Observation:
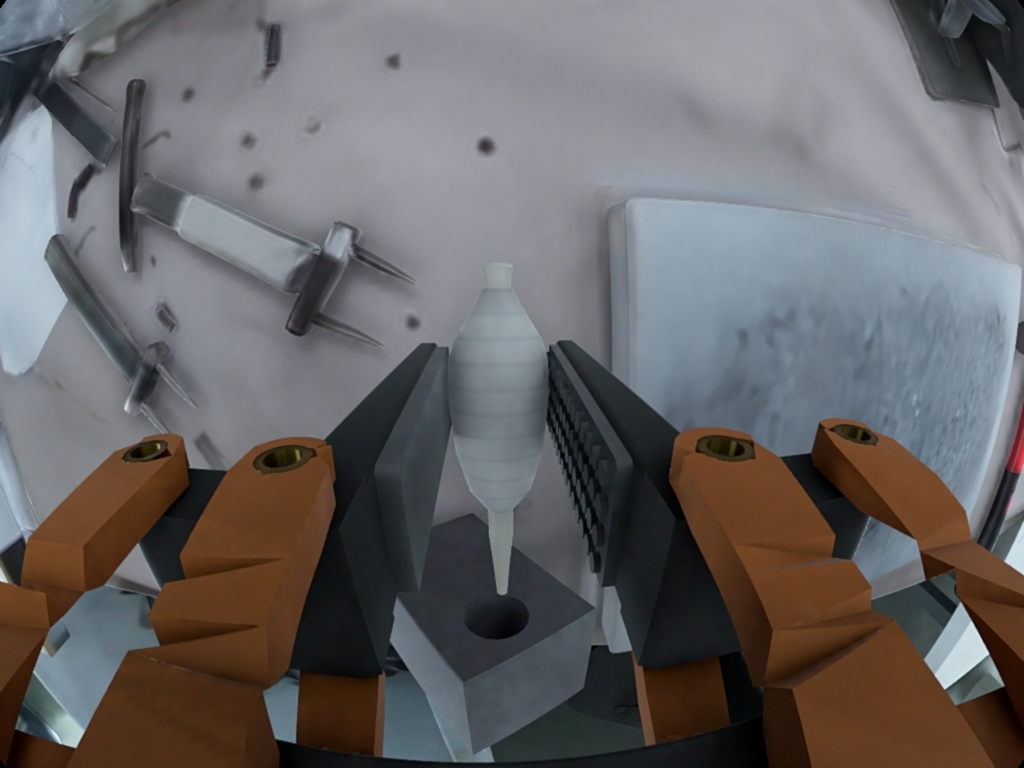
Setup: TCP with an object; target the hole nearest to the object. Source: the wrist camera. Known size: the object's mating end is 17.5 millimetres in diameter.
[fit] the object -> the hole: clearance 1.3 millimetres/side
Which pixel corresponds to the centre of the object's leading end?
(502, 592)

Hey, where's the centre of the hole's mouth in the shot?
(496, 615)

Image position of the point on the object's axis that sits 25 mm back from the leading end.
(500, 517)

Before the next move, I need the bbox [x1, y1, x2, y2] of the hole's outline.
[463, 594, 529, 639]

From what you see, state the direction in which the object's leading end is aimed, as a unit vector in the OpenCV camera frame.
[0.01, 0.99, 0.17]

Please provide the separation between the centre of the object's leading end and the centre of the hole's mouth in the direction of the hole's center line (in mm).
10

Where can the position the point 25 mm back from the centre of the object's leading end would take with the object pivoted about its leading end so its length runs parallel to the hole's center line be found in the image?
(501, 522)

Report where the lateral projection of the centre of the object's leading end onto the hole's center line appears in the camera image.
(495, 591)

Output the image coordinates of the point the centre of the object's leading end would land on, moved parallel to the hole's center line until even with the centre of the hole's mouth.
(502, 615)

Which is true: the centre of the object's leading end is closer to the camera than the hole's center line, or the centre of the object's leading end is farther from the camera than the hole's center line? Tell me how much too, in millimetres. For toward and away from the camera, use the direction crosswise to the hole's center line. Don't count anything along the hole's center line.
0 mm

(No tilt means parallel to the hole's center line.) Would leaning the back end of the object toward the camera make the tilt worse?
No

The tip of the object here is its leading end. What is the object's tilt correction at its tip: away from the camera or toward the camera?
The tip needs 6° away from the camera.

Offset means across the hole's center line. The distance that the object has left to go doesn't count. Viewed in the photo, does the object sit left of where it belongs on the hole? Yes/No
No

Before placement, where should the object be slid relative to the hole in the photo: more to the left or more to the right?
It should be slid more to the left.
